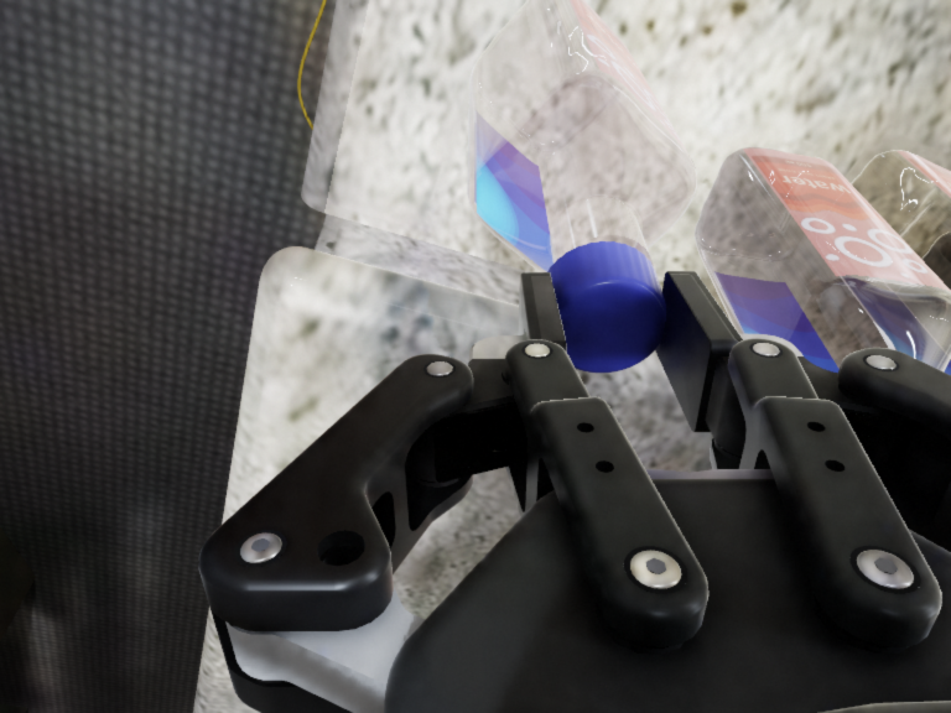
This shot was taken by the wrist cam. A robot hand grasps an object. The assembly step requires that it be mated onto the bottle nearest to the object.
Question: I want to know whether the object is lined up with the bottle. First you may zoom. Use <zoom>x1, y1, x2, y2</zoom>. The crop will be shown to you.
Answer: <zoom>470, 180, 680, 390</zoom>
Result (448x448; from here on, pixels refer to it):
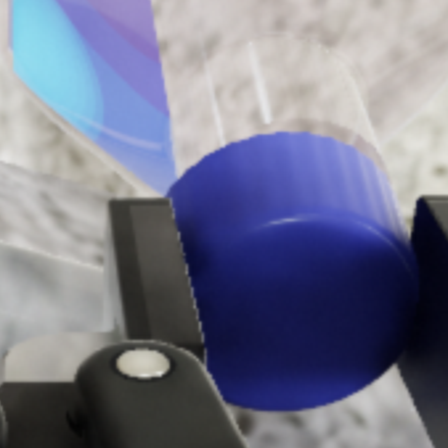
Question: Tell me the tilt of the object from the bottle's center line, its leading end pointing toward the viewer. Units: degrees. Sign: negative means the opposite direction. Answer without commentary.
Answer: -0.1
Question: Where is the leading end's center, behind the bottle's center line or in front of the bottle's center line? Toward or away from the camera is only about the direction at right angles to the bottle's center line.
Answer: Behind
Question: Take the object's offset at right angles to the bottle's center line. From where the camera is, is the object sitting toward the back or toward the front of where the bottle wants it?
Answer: back
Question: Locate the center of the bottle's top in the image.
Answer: (287, 209)
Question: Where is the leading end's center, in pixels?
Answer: (274, 239)
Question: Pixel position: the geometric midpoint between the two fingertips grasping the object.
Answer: (287, 275)
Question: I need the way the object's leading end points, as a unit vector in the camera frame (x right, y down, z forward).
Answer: [0.00, -0.64, 0.77]
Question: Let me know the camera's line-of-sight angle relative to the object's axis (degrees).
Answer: 35.8
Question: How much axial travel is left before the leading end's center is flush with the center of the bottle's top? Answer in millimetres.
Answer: 2.8 mm
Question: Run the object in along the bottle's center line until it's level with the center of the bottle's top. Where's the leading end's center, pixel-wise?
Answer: (271, 227)
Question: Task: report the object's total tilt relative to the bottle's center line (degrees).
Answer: 0.2
